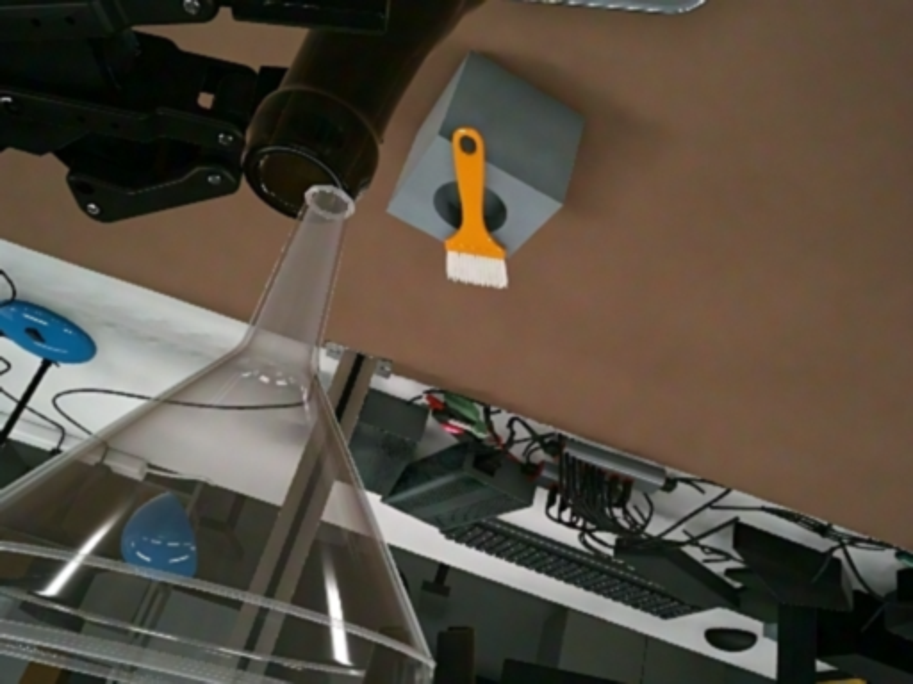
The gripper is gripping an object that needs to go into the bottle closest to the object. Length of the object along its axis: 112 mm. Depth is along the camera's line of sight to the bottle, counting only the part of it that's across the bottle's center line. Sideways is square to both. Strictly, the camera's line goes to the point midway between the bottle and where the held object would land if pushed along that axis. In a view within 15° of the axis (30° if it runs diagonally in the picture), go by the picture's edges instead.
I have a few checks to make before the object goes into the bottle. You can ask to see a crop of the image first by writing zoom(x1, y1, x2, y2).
zoom(240, 100, 500, 360)
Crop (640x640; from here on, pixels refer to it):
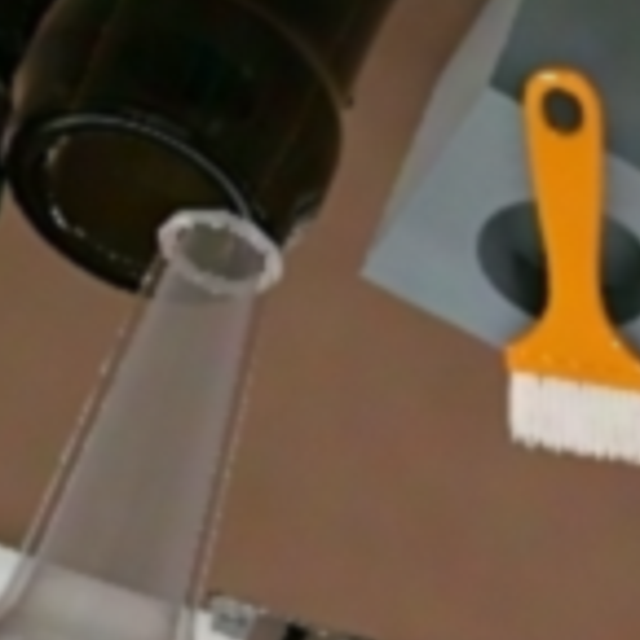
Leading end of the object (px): [222, 246]
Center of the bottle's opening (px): [137, 211]
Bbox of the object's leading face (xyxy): [161, 204, 283, 286]
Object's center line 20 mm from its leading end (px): [166, 410]
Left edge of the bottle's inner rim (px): [42, 164]
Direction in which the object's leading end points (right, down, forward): [0.19, -0.86, 0.48]
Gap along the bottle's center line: 2 mm
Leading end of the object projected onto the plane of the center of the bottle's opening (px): [228, 235]
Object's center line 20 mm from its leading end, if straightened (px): [150, 401]

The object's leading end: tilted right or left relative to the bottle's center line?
Left

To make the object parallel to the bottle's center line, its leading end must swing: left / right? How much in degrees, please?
5 degrees right
